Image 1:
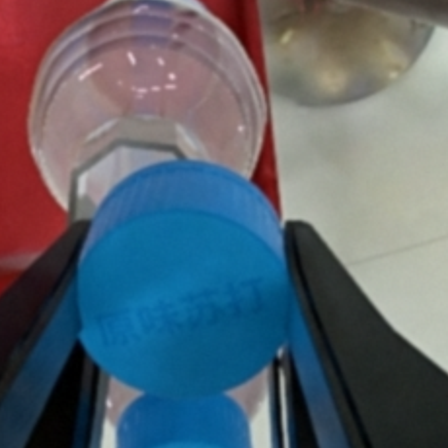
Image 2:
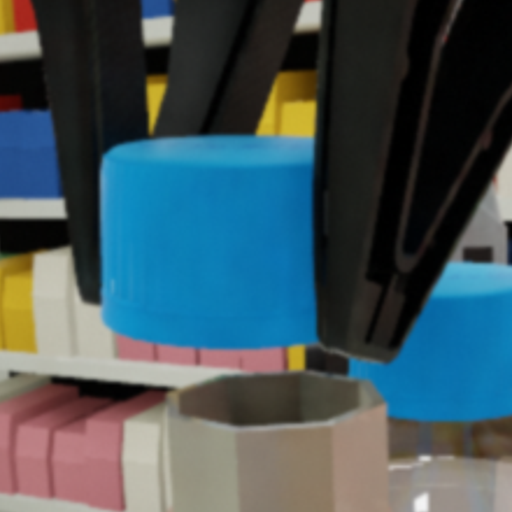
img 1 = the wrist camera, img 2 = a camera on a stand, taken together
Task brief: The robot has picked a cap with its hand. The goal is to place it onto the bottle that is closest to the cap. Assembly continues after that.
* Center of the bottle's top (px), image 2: (272, 397)
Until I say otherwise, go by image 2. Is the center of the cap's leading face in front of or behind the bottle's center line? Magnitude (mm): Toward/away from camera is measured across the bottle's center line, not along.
7.8 mm behind
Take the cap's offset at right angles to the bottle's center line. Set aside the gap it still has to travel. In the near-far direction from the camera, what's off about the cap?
It's too far from the camera.
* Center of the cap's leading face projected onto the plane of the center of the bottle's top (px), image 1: (183, 232)
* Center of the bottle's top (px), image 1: (138, 209)
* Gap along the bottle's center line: 8.3 mm
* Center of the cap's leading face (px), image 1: (185, 253)
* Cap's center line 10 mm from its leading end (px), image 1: (183, 281)
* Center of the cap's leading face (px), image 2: (233, 313)
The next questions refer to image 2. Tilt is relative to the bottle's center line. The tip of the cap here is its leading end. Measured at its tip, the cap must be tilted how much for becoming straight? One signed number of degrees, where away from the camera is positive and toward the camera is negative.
-2.5°
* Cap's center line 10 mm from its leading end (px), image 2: (233, 229)
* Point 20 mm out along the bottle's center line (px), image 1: (134, 261)
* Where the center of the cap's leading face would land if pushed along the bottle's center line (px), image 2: (237, 381)
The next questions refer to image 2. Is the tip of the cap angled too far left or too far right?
Too far left
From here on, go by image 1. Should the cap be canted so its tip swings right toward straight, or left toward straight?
Left
